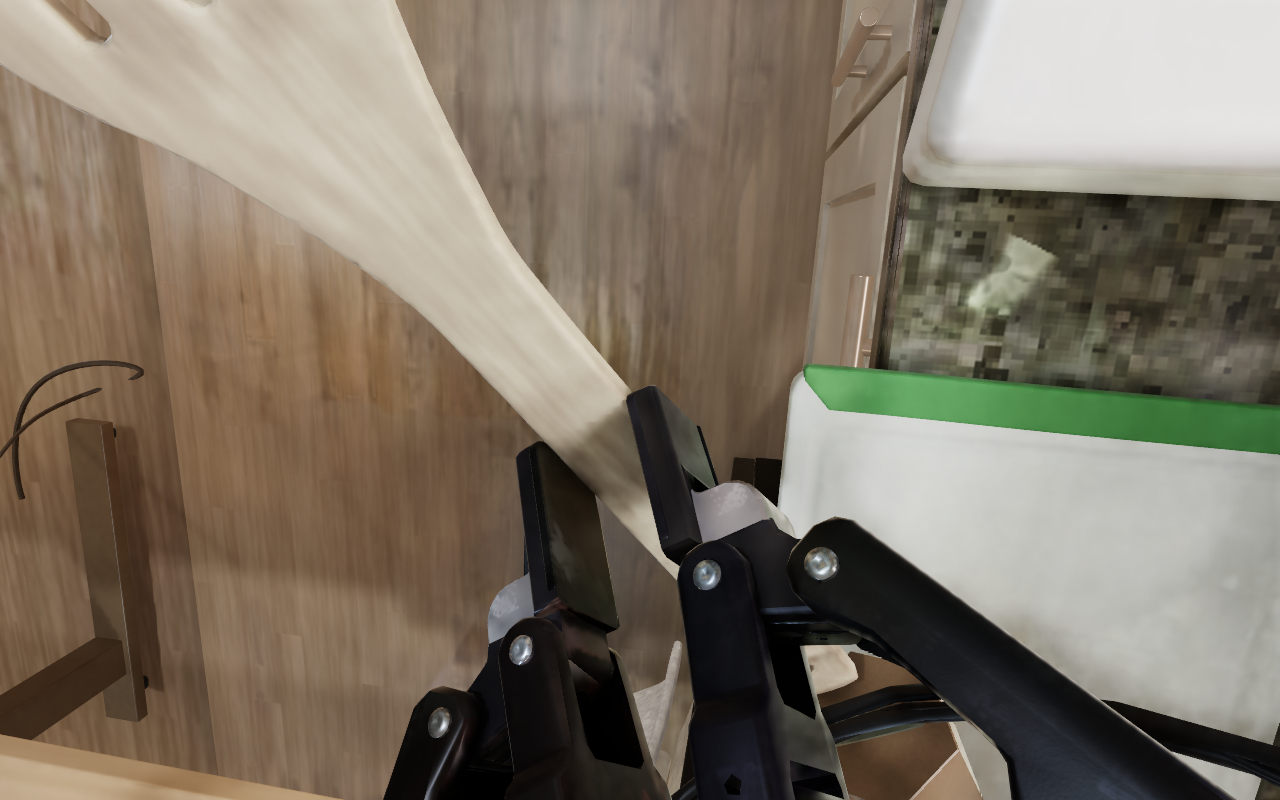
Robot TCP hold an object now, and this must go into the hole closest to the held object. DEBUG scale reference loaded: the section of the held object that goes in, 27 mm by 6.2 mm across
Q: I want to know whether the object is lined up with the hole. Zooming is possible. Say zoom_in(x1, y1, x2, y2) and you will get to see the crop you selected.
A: zoom_in(680, 470, 1010, 800)
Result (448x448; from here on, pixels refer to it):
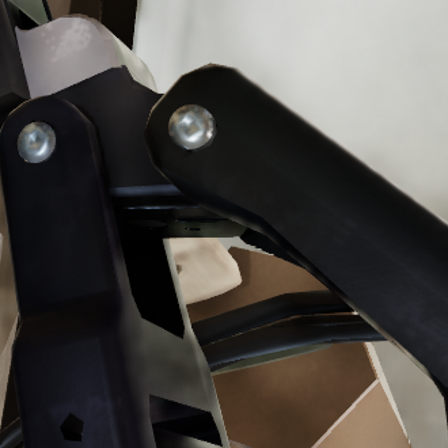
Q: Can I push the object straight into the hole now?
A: No. Tilt the object's back end 3° right and 2° up in the image, pivoting on its leading end. Shift the object 13.4 mm right and 14.8 mm down in the image. Then push it straight in.
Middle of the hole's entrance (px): (261, 345)
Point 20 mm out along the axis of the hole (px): (239, 311)
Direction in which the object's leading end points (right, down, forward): [0.49, 0.62, 0.61]
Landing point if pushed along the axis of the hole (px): (194, 296)
